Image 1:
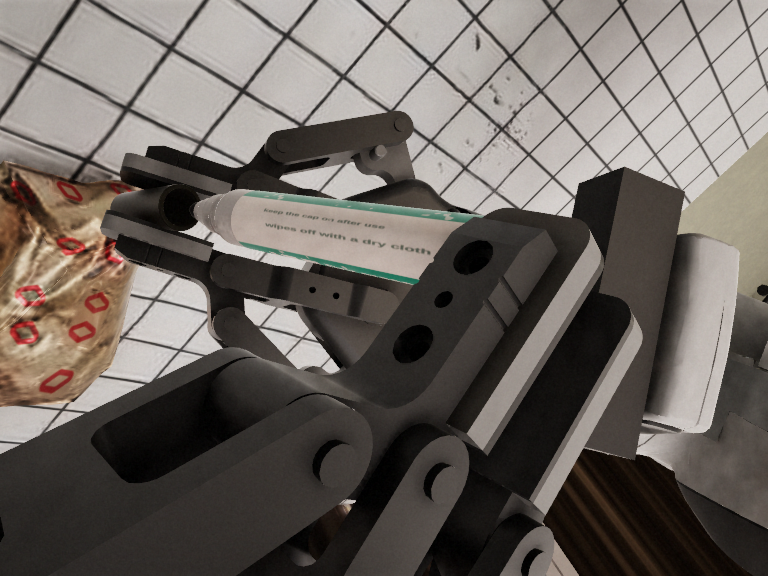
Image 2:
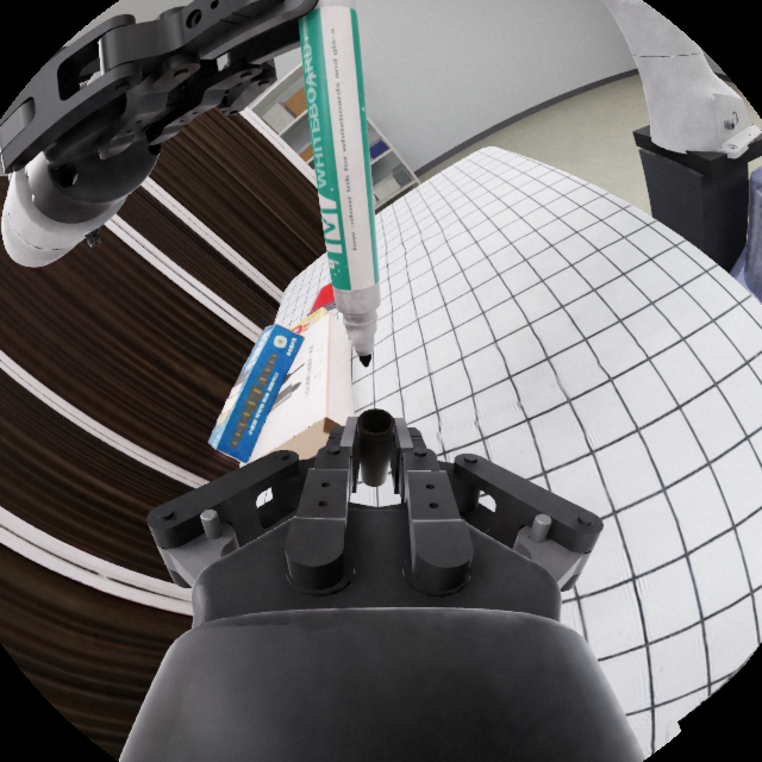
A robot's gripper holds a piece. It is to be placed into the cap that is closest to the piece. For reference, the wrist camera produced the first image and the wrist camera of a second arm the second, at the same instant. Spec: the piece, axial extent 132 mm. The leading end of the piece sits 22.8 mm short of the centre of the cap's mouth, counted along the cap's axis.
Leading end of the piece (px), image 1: (190, 209)
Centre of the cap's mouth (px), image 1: (181, 207)
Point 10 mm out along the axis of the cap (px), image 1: (196, 206)
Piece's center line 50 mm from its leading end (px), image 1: (284, 224)
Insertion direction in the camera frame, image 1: [-0.69, -0.05, 0.72]
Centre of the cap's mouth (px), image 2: (375, 421)
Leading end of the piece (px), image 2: (366, 366)
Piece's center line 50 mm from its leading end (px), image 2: (351, 242)
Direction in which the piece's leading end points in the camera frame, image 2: [0.07, 0.75, 0.66]
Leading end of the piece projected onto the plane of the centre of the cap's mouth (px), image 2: (366, 407)
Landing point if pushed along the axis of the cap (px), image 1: (156, 211)

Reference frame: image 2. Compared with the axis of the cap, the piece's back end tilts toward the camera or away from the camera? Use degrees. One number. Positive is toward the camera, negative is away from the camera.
1.4

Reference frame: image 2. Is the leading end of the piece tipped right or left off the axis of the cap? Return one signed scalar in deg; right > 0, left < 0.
6.0

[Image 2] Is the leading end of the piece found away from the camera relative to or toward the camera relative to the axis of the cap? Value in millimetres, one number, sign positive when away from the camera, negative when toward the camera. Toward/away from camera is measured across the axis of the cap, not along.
7.9

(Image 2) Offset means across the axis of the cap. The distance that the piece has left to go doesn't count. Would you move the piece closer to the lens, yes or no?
Yes
